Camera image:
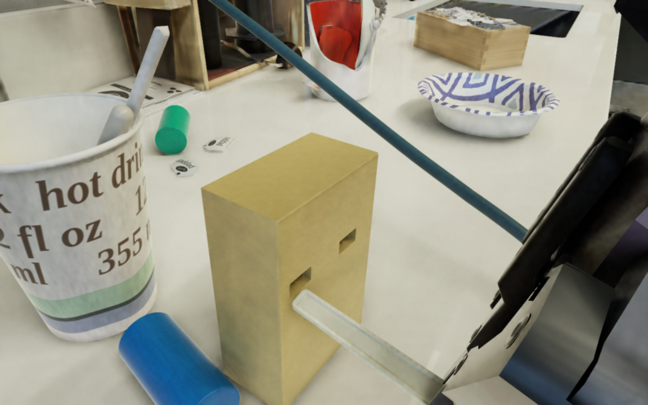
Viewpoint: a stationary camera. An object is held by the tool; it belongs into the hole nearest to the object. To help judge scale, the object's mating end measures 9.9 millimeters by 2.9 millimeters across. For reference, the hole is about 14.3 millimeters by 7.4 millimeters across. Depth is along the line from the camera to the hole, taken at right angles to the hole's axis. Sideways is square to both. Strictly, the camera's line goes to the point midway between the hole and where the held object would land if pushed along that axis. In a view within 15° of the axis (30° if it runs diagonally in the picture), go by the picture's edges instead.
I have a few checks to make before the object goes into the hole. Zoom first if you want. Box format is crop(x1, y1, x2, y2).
crop(240, 250, 360, 370)
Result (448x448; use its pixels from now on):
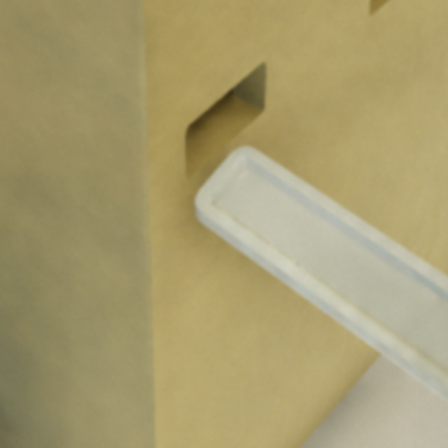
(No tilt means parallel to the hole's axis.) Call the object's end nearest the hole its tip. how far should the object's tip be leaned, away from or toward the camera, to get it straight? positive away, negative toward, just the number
+8°
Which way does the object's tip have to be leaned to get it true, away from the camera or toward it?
Away
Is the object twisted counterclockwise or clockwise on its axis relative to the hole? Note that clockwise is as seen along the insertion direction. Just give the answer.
Counterclockwise
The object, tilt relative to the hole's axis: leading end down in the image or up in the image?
Up
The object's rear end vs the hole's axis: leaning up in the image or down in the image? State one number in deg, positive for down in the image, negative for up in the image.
7
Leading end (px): (216, 176)
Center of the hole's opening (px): (226, 119)
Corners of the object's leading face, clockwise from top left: (243, 138), (243, 151), (189, 215), (187, 203)
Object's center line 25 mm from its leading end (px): (407, 310)
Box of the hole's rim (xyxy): [185, 59, 266, 180]
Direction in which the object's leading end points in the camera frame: [-0.80, -0.47, 0.37]
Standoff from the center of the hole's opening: 2.0 mm
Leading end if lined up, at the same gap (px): (241, 126)
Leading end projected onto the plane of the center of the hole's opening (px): (201, 169)
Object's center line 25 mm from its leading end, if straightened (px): (412, 280)
